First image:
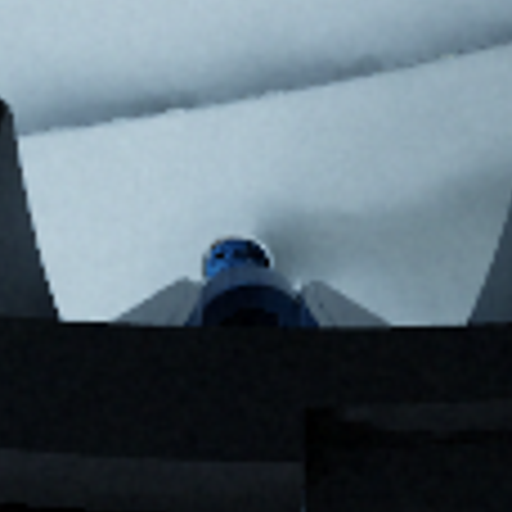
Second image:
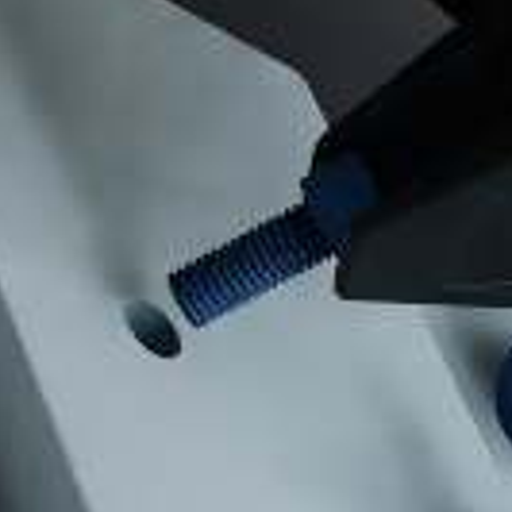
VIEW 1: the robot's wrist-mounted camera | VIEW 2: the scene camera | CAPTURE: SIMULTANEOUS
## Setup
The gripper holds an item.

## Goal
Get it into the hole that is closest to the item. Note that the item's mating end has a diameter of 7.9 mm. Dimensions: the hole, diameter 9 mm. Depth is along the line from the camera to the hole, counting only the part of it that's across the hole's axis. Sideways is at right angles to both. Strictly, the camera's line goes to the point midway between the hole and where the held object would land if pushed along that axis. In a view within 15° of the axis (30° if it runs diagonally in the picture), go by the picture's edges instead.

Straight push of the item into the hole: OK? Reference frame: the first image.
Not yet. Swing the item's rear end 4° left and 21° up in the image, pivoting on its leading end. Then push it straight in.

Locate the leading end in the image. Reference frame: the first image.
[237, 265]

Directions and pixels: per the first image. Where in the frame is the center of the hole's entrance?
[237, 267]

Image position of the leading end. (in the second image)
[182, 302]

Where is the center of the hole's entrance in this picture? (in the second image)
[153, 327]

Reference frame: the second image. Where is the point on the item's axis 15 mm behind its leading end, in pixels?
[287, 245]

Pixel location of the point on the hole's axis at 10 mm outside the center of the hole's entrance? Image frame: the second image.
[206, 282]

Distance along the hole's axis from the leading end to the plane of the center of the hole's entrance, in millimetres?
5.5 mm

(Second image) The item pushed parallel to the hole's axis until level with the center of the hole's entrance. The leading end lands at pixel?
[153, 326]

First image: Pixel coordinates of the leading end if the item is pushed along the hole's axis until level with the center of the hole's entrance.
[238, 268]

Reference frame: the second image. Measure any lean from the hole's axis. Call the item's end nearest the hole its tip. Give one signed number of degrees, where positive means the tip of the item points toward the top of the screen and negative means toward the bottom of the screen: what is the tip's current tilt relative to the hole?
11

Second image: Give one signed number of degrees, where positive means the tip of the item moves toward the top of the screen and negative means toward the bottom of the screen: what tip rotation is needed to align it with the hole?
-11
